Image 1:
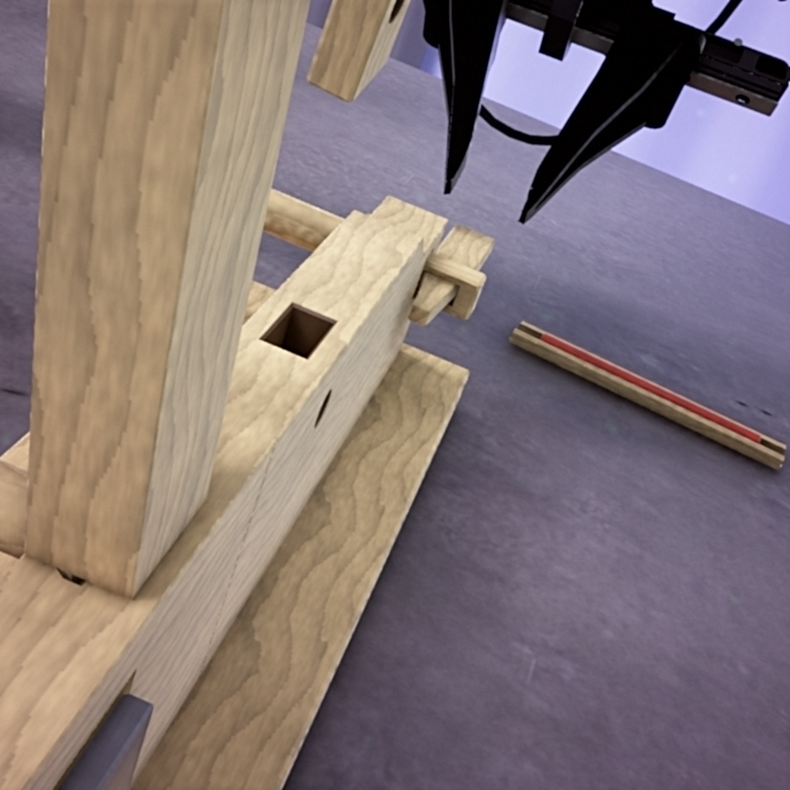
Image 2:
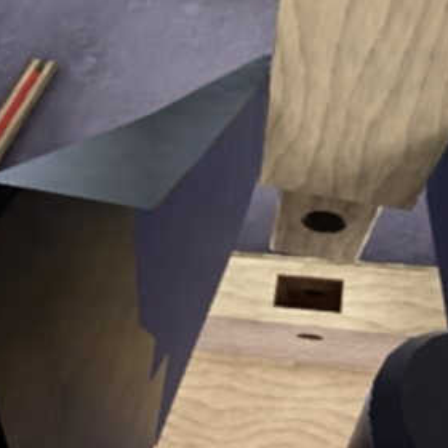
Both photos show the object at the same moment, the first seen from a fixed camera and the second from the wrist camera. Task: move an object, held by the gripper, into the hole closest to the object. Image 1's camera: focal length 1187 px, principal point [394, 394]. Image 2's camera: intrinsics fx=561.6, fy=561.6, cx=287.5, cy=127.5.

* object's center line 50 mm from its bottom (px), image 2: [351, 118]

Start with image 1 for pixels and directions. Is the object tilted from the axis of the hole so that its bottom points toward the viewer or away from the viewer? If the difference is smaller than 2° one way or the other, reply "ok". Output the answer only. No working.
away

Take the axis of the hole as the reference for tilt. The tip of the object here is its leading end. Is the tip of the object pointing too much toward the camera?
No
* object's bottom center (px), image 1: [346, 73]
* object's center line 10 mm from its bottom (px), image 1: [362, 29]
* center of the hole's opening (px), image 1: [300, 329]
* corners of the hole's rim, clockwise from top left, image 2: [278, 274], [342, 279], [340, 312], [273, 306]
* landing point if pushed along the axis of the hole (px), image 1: [267, 333]
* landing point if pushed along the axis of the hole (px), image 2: [330, 310]
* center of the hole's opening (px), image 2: [308, 292]

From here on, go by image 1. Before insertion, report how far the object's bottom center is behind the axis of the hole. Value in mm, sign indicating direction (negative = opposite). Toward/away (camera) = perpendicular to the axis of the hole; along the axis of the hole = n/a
-7

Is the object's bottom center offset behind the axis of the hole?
no
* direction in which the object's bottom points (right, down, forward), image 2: [-0.10, 0.61, 0.79]

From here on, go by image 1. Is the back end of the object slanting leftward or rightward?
It slants rightward.
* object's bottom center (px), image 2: [314, 241]
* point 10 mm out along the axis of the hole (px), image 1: [312, 291]
